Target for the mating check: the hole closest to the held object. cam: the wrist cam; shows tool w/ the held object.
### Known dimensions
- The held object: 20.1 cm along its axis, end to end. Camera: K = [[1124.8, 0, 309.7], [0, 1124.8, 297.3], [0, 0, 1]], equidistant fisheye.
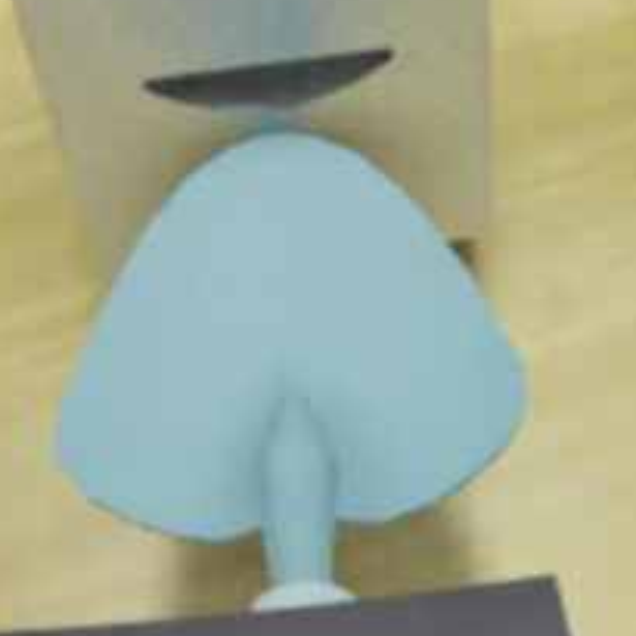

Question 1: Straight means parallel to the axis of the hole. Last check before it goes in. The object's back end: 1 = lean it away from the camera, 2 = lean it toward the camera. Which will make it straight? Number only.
2
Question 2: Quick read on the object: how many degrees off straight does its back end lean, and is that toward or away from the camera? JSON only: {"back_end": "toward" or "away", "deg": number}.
{"back_end": "away", "deg": 2}
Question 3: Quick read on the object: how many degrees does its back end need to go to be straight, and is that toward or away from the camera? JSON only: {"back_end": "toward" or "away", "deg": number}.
{"back_end": "toward", "deg": 2}
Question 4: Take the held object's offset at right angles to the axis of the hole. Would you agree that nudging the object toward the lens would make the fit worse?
No
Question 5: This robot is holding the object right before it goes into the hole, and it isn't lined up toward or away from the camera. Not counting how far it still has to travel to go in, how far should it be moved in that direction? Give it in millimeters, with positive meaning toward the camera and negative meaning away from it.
+12.1 mm
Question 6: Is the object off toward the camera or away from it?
away
